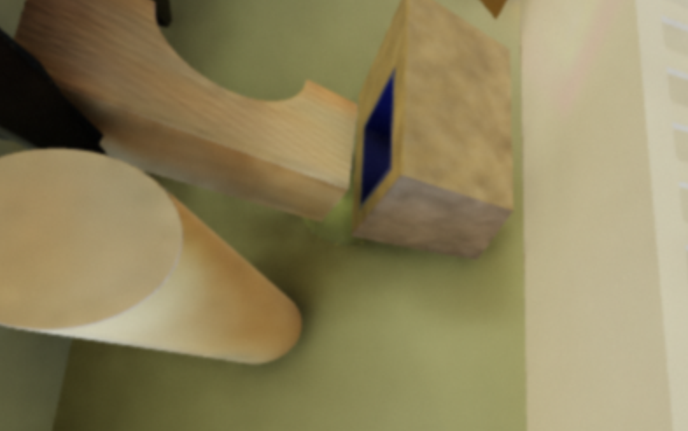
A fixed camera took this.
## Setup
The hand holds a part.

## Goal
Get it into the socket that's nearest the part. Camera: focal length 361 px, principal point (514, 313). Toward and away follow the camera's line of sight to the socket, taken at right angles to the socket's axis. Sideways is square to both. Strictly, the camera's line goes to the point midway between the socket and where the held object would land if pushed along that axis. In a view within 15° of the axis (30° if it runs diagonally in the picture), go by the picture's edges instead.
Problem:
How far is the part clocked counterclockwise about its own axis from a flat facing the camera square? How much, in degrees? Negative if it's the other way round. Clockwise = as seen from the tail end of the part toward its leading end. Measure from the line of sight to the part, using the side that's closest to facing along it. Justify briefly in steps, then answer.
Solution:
Across its leading end, its midline runs from (334, 207) to (343, 128)
Square to the camera, that would run from (327, 210) to (350, 122)
So it's rolled about 31° counterclockwise
So: 31

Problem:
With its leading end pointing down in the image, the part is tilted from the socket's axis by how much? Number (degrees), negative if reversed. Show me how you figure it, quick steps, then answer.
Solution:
Leading end at (338, 167)
50 mm back along its center line: (116, 81)
If it were straight, that would be at (118, 100)
The difference has a component of 18.5 px up in the image
At about 4.46 px/mm, that's 18.5 / 4.46 = 4.1 mm
Its tail end leans asin(4.1 / 50) = 5° that way, so its leading end points down in the image
So: 5

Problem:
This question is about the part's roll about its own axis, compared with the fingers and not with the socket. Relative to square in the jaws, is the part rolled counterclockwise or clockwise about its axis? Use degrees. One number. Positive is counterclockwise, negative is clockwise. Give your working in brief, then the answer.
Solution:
Across its leading end, its midline runs from (334, 207) to (343, 128)
Square in the fingers, that would run from (334, 207) to (342, 129)
So it's rolled about 2° clockwise
So: -2
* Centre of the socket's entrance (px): (375, 145)
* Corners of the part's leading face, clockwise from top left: (358, 104), (349, 190), (321, 222), (330, 148)
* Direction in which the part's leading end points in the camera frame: [0.74, 0.14, 0.66]
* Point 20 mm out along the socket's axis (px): (309, 121)
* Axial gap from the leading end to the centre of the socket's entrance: 10.3 mm
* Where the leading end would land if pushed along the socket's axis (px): (371, 176)
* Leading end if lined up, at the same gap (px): (343, 133)
